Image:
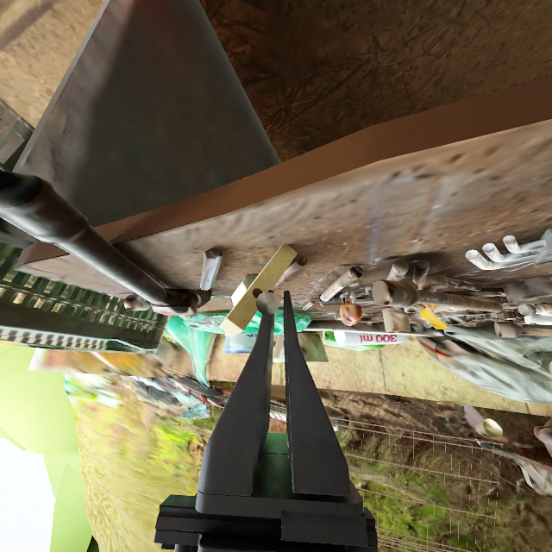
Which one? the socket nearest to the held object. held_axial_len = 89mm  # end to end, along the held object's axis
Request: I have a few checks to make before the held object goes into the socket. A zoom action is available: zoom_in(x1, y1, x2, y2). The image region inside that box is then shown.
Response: zoom_in(230, 240, 330, 340)
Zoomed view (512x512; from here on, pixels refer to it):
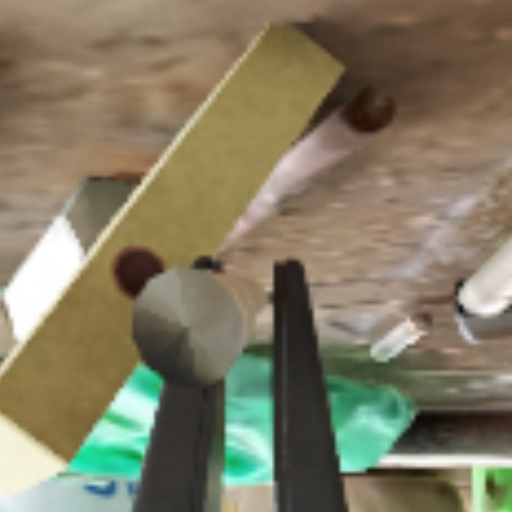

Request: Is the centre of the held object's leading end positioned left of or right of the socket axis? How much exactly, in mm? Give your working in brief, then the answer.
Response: Leading end at [245, 297], socket at [140, 273]
Gap along the axis ≈ 4.2 mm
Pushed straight in, it lands at [233, 305]
Its miss has a component of 94.3 px right
Scale that way ≈ 7.3 px/mm
Offset = 94.3 / 7.3 = 12.9 mm
=> 12.9 mm right

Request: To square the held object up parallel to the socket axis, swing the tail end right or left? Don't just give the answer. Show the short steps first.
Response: Leading end at [245, 297]
50 mm back along its center line: [226, 307]
If it were straight, that would be at [446, 160]
The difference has a component of 198.3 px left
At about 10.56 px/mm, that's 198.3 / 10.56 = 18.8 mm
Its tail end leans asin(18.8 / 50) = 22° that way, so its leading end points right
=> right

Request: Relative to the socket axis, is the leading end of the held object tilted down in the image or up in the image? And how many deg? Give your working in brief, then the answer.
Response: Leading end at [245, 297]
50 mm back along its center line: [226, 307]
If it were straight, that would be at [446, 160]
The difference has a component of 151.2 px down in the image
At about 11.0 px/mm, that's 151.2 / 11.0 = 13.7 mm
Its tail end leans asin(13.7 / 50) = 16° that way, so its leading end points up in the image
=> 16° up

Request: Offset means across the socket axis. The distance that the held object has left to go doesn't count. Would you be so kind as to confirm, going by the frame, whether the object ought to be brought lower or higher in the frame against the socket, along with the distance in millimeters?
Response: Higher, 3.1 mm

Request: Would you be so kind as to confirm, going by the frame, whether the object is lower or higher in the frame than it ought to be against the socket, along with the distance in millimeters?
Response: Lower, 3.1 mm

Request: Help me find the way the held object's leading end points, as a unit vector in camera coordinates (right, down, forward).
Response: [0.04, 0.09, 1.00]

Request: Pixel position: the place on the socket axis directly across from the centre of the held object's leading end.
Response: [149, 264]
